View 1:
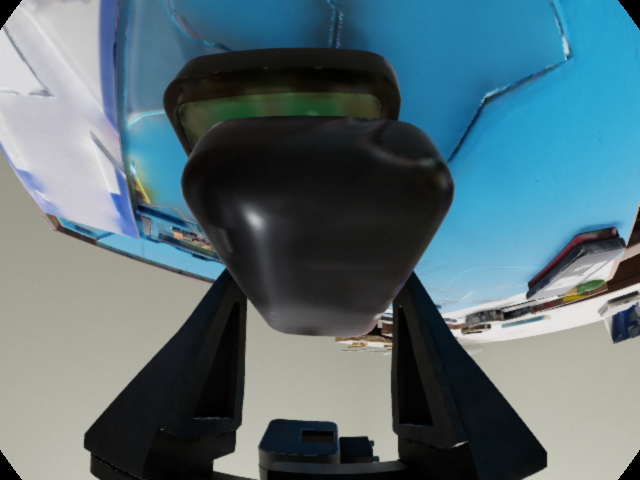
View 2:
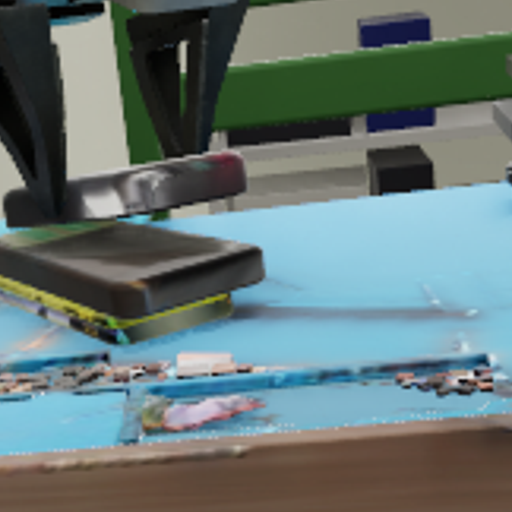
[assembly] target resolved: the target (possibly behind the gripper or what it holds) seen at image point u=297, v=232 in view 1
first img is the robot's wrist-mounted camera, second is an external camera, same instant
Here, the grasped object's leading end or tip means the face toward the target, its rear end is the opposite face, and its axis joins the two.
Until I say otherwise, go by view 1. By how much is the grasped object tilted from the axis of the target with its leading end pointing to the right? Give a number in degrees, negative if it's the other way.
-1
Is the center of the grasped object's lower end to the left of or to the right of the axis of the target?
right
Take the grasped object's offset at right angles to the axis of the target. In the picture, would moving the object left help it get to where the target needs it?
Yes
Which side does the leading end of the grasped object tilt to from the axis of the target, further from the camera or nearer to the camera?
further
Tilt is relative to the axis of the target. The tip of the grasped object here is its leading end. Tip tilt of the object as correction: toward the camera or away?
As correction, the tip should be tilted 8° toward the camera.
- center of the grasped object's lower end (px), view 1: (314, 258)
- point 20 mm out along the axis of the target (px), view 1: (292, 280)
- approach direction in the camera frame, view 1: [0.05, -0.89, 0.45]
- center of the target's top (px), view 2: (107, 242)
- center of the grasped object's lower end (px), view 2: (119, 212)
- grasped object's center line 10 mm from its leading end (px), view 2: (114, 187)
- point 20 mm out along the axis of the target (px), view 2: (100, 193)
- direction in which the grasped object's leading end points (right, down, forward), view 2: [0.18, 0.96, 0.19]
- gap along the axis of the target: 10.7 mm
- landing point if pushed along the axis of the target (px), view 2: (123, 238)
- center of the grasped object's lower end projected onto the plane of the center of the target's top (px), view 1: (316, 233)
